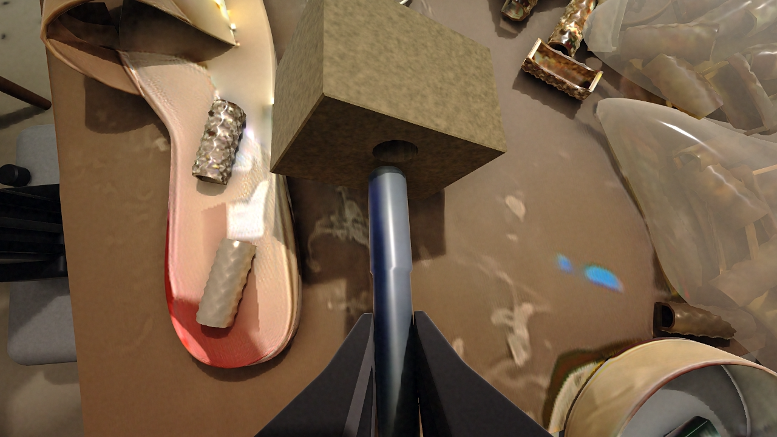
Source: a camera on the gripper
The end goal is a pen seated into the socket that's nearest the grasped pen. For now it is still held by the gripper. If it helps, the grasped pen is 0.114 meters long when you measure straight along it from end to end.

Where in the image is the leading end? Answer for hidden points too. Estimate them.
(386, 172)
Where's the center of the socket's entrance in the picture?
(395, 151)
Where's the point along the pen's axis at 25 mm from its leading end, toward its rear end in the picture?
(390, 241)
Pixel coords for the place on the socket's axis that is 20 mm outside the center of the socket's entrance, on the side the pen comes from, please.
(398, 209)
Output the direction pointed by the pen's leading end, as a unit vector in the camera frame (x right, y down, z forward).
[-0.04, -0.94, 0.34]
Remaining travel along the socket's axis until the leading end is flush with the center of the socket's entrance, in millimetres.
2.6 mm
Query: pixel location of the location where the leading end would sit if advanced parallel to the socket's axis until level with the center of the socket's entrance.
(386, 165)
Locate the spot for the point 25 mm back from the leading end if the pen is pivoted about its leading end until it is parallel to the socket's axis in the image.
(390, 242)
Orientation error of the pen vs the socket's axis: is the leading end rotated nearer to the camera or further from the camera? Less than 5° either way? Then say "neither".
neither
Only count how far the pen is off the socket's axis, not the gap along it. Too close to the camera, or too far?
Too far.
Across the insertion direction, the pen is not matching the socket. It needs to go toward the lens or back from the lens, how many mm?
Toward the lens, 9.0 mm.
